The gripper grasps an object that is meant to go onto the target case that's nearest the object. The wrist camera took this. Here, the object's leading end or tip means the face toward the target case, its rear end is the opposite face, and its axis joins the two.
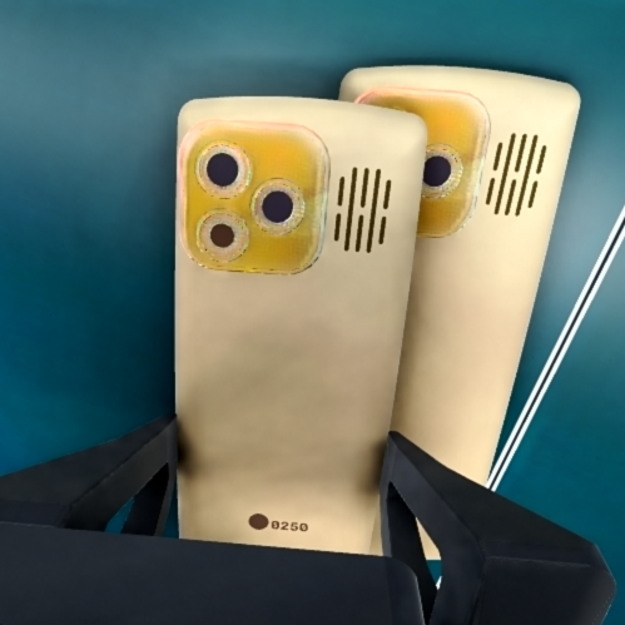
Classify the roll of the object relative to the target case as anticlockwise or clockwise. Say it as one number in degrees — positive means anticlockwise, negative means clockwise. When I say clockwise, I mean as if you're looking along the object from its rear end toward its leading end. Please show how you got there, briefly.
Across its leading end, its midline runs from [175, 383] to [393, 399]
Matched to the target case, that would run from [175, 385] to [393, 398]
So it's rolled about 1° clockwise
So: -1
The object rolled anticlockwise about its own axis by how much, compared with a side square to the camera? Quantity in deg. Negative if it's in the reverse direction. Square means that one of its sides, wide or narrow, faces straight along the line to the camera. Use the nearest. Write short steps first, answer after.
Across its leading end, its midline runs from [175, 383] to [393, 399]
Square to the camera, that would run from [175, 380] to [392, 402]
So it's rolled about 2° anticlockwise
So: 2
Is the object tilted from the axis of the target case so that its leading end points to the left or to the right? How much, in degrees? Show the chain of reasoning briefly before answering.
Leading end at [284, 391]
10 mm back along its center line: [282, 411]
If it were straight, that would be at [282, 411]
The difference has a component of 0.5 px to the left
At about 4.12 px/mm, that's 0.5 / 4.12 = 0.1 mm
Its rear end leans asin(0.1 / 10) = 1° that way, so its leading end points to the right
So: Right, 1°
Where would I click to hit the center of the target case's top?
[415, 367]
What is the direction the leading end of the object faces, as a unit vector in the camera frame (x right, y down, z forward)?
[0.06, -0.48, 0.88]
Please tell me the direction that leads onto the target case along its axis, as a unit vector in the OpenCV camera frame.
[0.04, -0.49, 0.87]
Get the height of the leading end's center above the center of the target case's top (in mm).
3.4 mm
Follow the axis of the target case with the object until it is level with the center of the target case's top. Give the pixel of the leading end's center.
[284, 385]
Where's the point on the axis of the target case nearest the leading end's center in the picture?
[417, 373]
